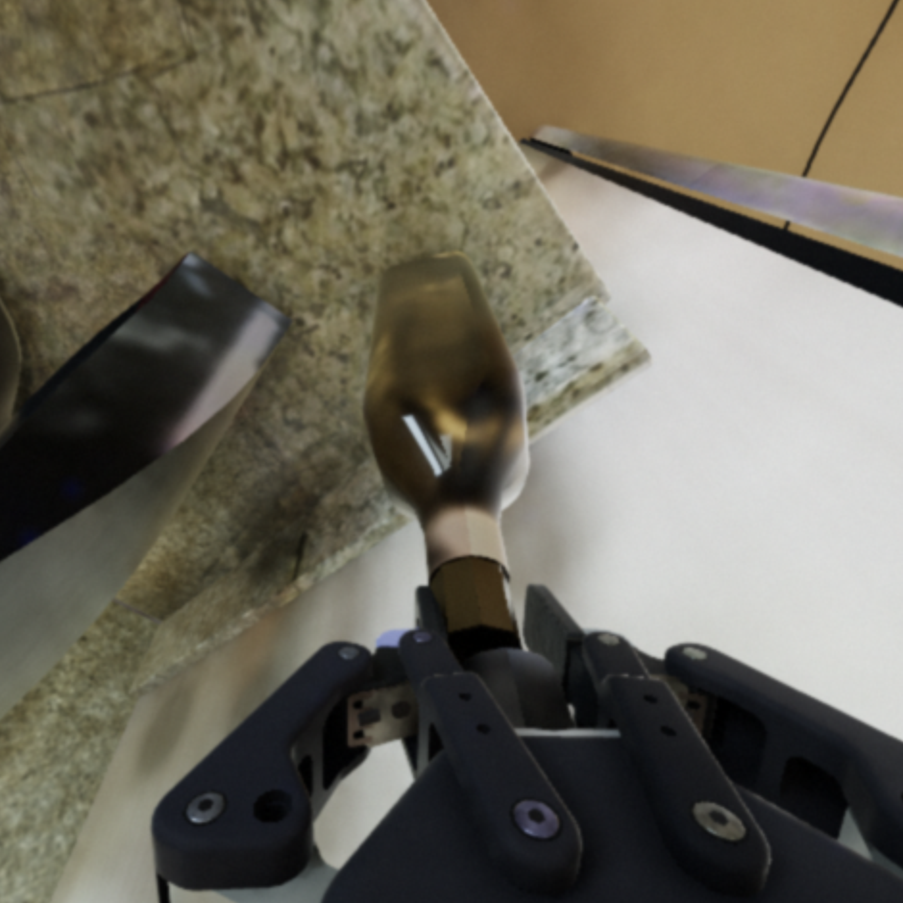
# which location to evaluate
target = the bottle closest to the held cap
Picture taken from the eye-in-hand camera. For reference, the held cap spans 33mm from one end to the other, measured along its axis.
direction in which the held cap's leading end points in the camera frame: [0.01, -0.57, 0.82]
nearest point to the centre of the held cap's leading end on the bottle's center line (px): [482, 675]
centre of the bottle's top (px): [478, 650]
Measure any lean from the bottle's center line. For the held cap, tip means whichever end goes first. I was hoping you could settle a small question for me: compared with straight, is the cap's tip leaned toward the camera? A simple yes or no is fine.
No
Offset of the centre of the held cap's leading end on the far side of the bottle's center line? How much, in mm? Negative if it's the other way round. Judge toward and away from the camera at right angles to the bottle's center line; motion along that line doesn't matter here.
3
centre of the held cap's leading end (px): [501, 680]
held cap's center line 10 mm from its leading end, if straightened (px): [507, 715]
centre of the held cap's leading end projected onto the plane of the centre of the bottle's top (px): [496, 654]
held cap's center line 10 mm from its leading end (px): [508, 713]
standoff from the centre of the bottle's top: 8 mm
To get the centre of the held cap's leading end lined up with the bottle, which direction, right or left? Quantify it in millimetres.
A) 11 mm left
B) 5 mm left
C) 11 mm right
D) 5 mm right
B
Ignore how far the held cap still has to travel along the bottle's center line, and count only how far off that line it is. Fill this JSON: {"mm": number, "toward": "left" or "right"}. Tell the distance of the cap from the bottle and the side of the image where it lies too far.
{"mm": 5, "toward": "right"}
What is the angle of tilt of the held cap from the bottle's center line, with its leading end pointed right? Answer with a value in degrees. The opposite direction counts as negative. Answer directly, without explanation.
-1.7
